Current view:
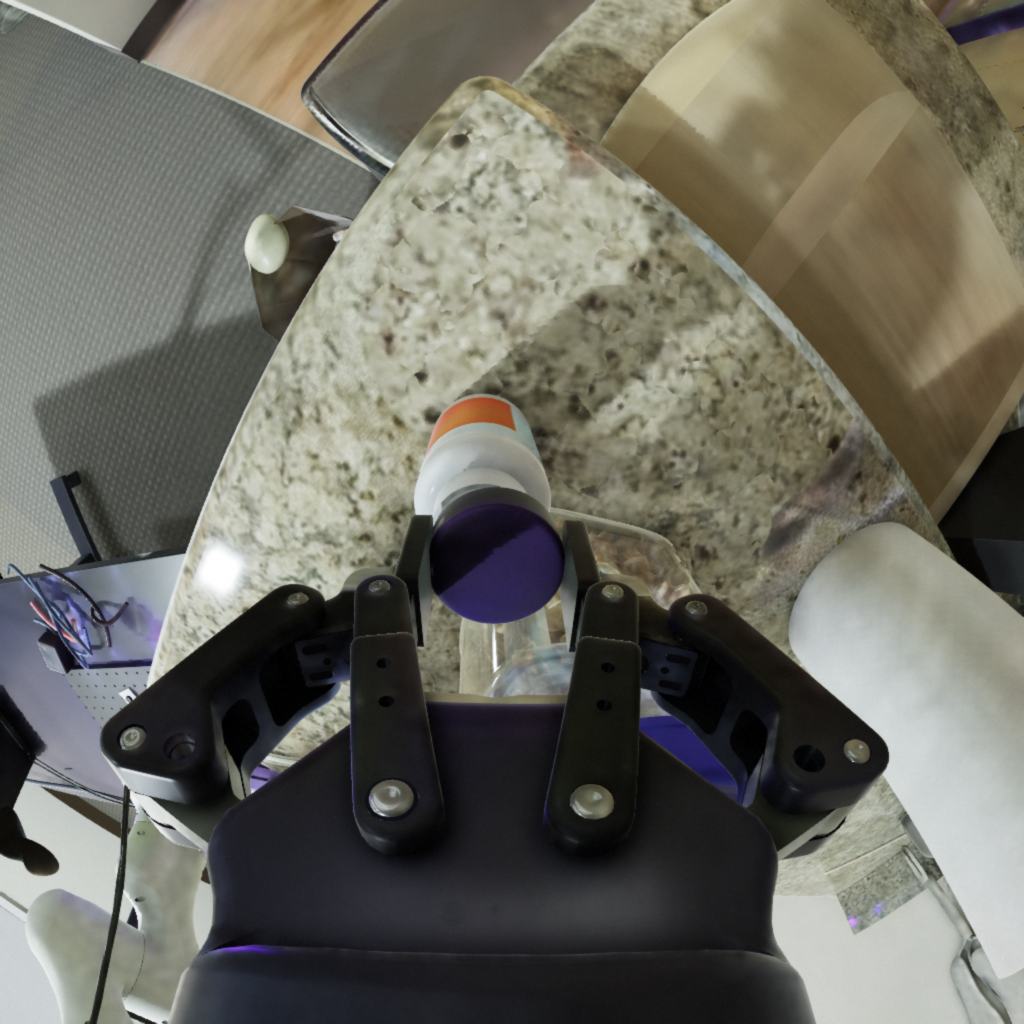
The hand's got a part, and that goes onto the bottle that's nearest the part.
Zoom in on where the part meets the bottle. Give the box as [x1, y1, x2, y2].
[390, 400, 620, 630]
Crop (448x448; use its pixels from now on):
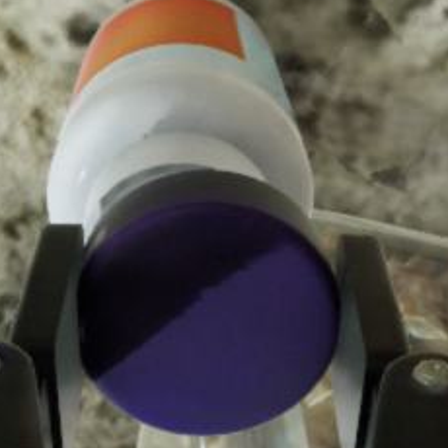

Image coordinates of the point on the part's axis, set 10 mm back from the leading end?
[206, 316]

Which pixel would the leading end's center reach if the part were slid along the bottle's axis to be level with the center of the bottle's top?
[202, 258]

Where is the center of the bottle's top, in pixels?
[181, 258]

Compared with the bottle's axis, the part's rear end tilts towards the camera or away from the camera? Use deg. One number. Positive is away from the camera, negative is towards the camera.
0

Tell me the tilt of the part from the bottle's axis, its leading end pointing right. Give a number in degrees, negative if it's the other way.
-1

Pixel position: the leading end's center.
[204, 284]

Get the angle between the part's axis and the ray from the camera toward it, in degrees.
29

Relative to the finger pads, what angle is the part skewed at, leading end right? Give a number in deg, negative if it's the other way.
-3

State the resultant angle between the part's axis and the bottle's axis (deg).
1
